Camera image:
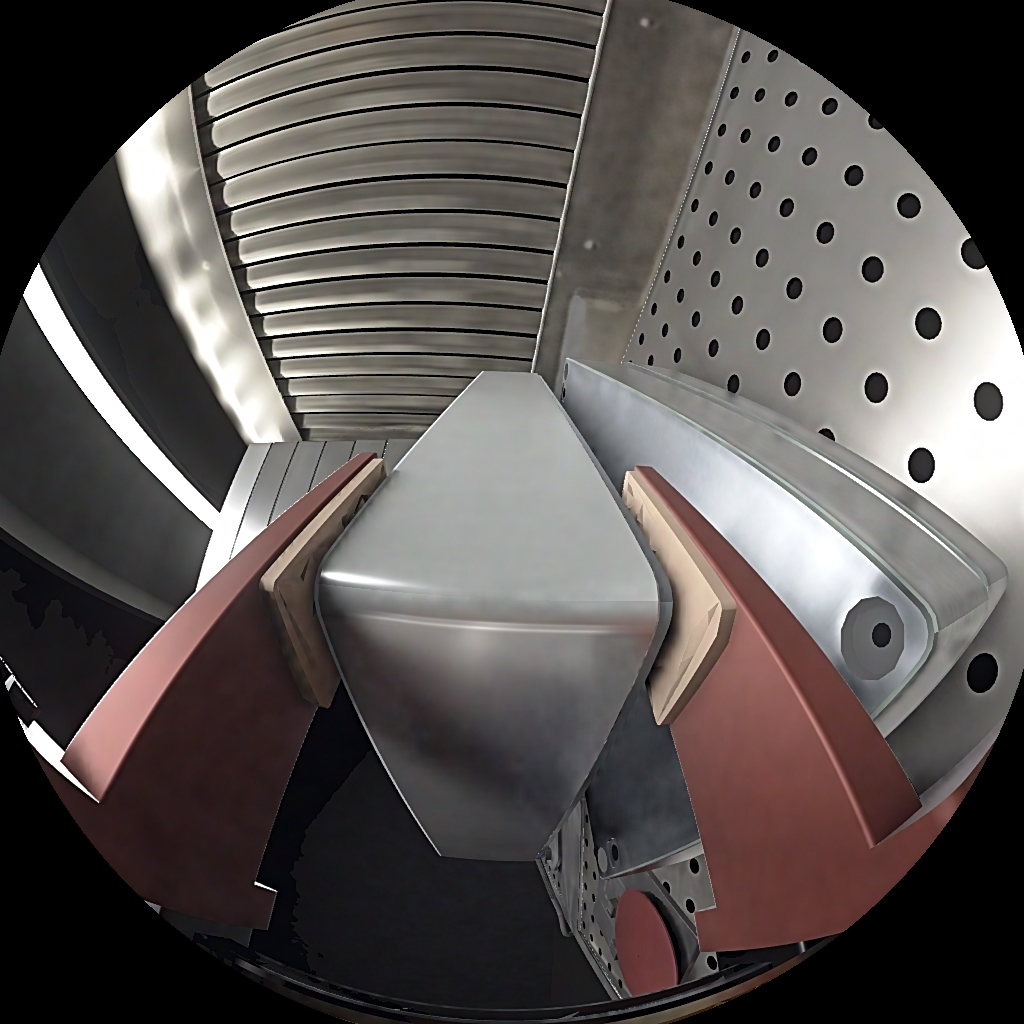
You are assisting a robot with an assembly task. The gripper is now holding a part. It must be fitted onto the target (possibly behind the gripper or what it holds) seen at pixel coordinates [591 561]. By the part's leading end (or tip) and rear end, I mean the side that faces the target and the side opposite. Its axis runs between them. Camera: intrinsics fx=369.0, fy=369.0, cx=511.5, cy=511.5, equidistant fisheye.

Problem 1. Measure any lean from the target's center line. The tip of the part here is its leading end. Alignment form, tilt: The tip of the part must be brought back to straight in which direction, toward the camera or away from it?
The tip must be brought back 4.6° away from the camera.
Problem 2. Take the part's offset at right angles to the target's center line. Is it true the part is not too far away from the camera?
No
